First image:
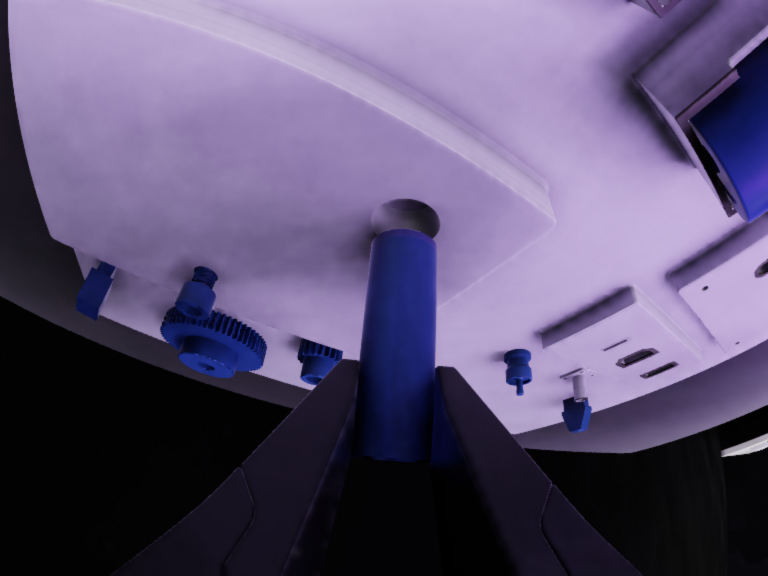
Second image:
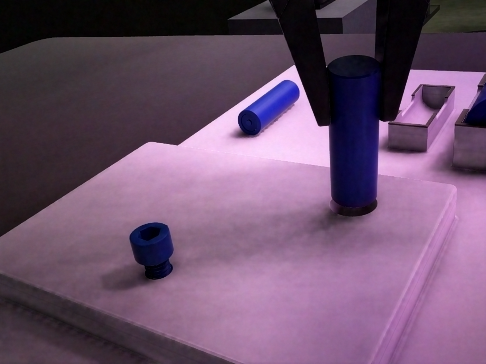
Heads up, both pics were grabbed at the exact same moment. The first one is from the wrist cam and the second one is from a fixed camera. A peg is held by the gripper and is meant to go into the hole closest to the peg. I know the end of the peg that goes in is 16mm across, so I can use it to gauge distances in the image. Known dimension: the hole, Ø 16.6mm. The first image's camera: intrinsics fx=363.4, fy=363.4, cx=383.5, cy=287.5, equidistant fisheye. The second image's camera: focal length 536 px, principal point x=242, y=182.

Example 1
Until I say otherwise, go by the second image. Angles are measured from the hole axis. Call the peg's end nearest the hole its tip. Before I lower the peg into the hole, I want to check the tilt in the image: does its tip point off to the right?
No
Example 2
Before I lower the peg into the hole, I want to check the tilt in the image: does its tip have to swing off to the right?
Yes
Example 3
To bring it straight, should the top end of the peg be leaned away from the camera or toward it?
Lean it 8 degrees away from the camera.
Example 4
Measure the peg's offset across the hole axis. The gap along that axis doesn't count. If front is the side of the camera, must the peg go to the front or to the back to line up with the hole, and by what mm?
To the back, 2.3 mm.
